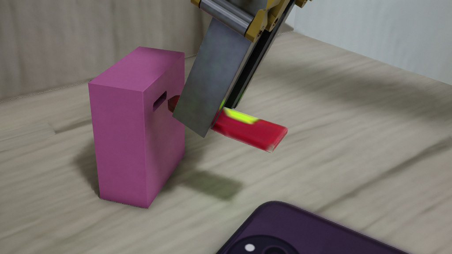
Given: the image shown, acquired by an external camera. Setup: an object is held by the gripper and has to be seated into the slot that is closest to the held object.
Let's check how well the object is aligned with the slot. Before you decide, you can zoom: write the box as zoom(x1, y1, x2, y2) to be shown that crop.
zoom(80, 0, 270, 190)
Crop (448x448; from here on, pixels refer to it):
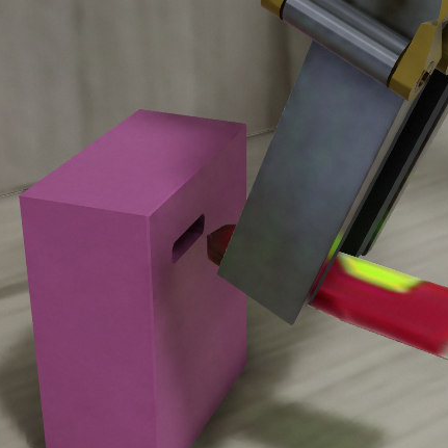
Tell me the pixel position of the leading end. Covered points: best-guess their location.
(212, 236)
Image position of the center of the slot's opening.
(188, 238)
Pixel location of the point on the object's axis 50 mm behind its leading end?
(390, 299)
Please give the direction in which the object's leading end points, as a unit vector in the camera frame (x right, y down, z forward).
[-0.89, -0.32, 0.31]
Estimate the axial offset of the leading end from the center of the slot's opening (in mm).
6 mm
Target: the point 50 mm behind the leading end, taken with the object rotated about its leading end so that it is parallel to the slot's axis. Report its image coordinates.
(403, 267)
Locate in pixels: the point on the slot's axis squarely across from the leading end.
(212, 242)
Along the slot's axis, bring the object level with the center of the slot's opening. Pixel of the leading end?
(188, 232)
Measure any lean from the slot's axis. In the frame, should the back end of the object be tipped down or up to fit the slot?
up
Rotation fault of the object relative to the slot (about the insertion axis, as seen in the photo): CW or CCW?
CCW
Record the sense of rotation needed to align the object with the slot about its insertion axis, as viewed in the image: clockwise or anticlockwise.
clockwise
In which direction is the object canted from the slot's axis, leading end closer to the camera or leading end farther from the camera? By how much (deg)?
Farther, 6 deg
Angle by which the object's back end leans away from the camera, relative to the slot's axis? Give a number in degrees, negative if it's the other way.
-6
